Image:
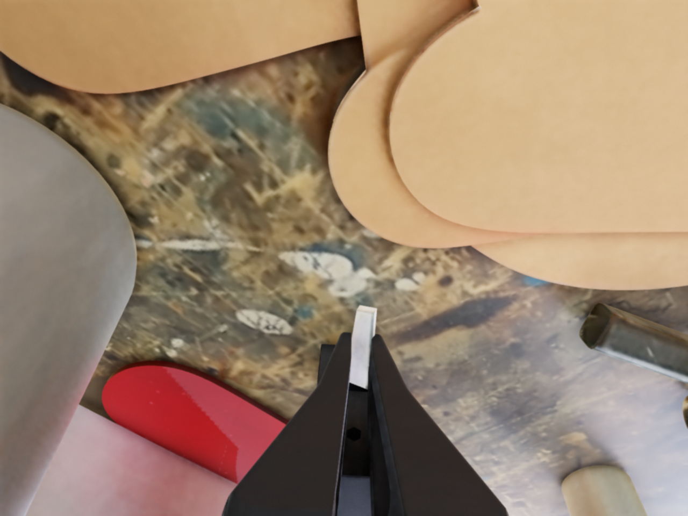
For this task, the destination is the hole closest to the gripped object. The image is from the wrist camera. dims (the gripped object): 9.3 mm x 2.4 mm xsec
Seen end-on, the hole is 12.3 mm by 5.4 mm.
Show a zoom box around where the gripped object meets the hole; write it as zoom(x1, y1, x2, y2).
zoom(310, 290, 440, 420)
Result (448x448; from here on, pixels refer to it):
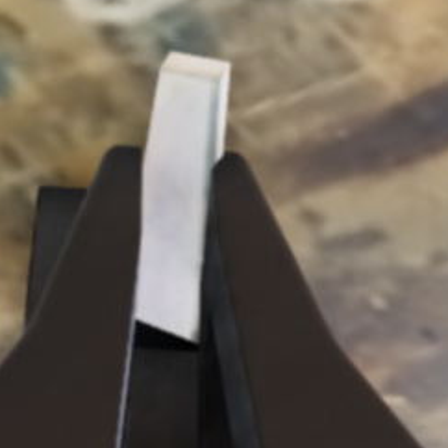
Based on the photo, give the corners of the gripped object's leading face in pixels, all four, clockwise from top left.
(127, 294), (208, 328), (199, 346), (117, 311)
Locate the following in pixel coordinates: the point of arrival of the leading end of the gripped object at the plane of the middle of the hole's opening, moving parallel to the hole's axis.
(160, 346)
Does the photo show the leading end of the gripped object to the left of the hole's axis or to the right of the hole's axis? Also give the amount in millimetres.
right, 0.6 mm
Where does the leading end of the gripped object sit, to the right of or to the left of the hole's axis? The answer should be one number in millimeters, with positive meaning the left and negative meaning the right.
-0.6
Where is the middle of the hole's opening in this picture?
(155, 328)
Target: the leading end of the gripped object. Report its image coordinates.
(162, 320)
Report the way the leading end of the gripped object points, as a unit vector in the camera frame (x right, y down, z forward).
[-0.06, 0.78, 0.62]
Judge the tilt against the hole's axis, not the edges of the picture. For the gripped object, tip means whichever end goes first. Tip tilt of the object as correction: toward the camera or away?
As correction, the tip should be tilted 2° toward the camera.
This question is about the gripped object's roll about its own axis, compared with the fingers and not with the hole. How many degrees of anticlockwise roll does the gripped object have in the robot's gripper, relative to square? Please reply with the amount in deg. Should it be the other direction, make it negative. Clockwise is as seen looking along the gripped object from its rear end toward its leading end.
-23
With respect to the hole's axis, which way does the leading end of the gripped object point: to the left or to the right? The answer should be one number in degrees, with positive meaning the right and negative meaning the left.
-1
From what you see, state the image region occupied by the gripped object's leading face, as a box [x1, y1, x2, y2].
[117, 294, 208, 346]
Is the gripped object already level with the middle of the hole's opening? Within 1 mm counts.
no
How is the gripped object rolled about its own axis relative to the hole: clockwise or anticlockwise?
clockwise
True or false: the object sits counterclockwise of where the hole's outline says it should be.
False.
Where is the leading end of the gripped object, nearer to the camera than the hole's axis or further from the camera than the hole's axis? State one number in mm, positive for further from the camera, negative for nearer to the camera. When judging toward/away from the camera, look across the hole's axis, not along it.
-2.3
